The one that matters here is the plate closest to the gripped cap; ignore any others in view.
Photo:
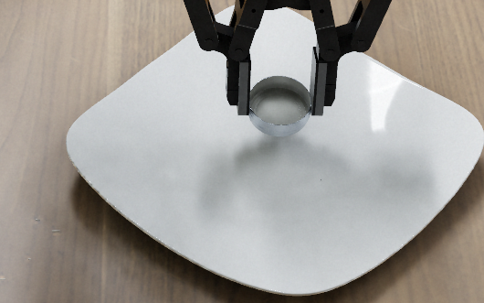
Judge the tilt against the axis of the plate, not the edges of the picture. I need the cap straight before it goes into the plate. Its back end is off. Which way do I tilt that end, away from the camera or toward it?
Away from the camera.
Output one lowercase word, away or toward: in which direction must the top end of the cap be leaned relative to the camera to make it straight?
away
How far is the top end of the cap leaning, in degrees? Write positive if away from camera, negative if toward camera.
-9°
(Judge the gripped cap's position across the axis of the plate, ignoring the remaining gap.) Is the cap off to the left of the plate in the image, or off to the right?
It's off to the left.
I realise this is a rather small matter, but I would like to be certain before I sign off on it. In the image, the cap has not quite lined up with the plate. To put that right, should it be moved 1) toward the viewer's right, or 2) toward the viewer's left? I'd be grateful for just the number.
1
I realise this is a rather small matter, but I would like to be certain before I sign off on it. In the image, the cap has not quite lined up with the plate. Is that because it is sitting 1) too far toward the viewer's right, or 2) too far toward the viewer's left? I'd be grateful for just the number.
2
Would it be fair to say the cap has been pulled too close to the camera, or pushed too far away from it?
pushed
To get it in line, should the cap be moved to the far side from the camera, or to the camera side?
To the camera side, 20.9 mm.
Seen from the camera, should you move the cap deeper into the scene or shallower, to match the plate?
Shallower
